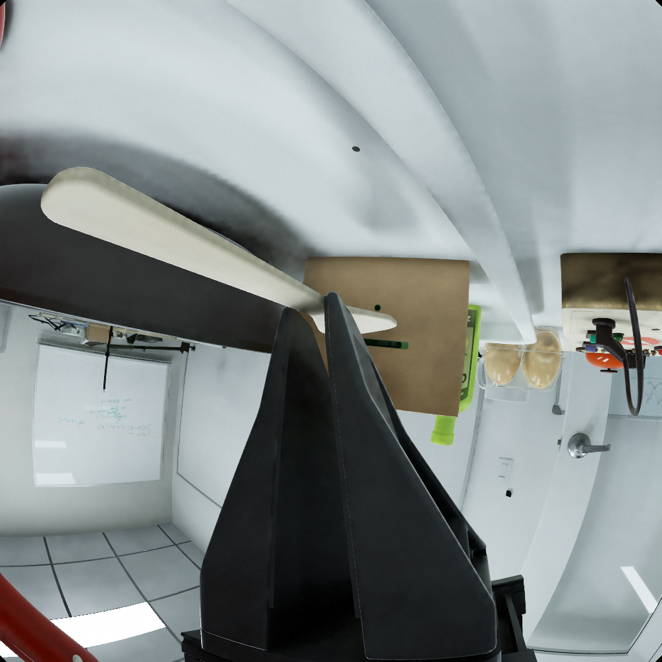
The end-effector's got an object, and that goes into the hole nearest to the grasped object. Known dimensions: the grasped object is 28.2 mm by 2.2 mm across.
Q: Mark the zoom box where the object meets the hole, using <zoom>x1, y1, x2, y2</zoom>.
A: <zoom>190, 190, 450, 450</zoom>
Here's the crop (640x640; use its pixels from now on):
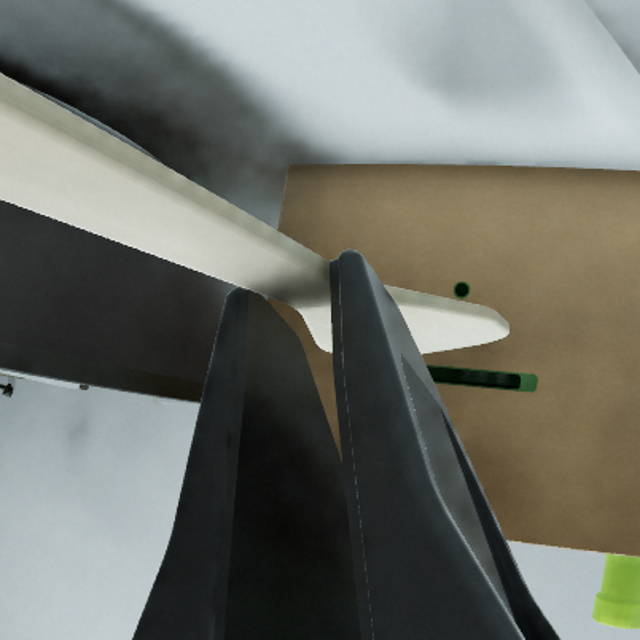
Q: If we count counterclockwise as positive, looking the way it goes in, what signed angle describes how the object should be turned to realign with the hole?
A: -13°
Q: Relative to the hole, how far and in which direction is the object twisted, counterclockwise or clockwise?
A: It's twisted 13° counterclockwise.
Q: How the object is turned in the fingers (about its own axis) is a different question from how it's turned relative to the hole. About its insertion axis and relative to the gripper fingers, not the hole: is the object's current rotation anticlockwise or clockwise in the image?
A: clockwise
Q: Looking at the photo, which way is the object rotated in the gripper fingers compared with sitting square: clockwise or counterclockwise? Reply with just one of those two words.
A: clockwise
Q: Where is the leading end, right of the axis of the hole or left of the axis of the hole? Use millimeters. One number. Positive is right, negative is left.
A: +3
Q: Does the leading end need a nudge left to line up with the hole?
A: yes
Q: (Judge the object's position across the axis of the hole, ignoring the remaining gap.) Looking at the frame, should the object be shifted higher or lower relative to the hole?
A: Lower
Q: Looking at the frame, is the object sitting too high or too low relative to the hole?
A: Too high
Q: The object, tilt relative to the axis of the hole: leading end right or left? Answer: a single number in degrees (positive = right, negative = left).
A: 0
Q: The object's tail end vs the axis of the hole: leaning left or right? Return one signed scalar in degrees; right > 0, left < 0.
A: 0
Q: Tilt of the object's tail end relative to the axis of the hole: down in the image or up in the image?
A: down
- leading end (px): [438, 345]
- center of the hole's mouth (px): [452, 375]
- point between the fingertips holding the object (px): [319, 299]
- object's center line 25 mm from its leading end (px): [399, 327]
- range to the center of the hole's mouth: 16.6 cm
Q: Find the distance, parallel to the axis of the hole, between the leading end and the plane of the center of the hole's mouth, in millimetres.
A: Can't tell exactly when looking along the axis: about 14 to 32 mm. A side view would help.
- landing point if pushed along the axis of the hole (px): [468, 362]
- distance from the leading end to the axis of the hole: 4 mm
